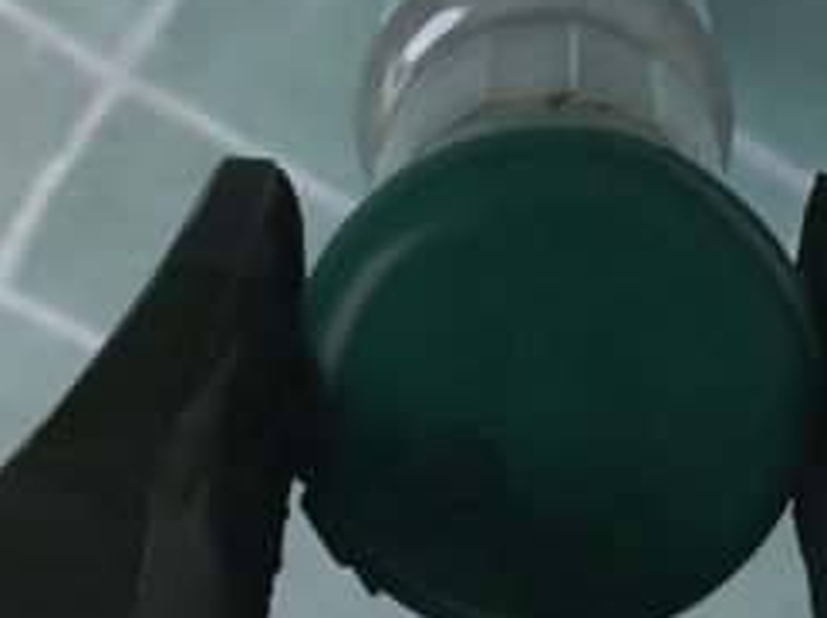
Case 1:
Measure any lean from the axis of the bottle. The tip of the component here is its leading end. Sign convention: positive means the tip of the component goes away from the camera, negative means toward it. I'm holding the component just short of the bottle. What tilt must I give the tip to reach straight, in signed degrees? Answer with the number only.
-14
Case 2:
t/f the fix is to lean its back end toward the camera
false
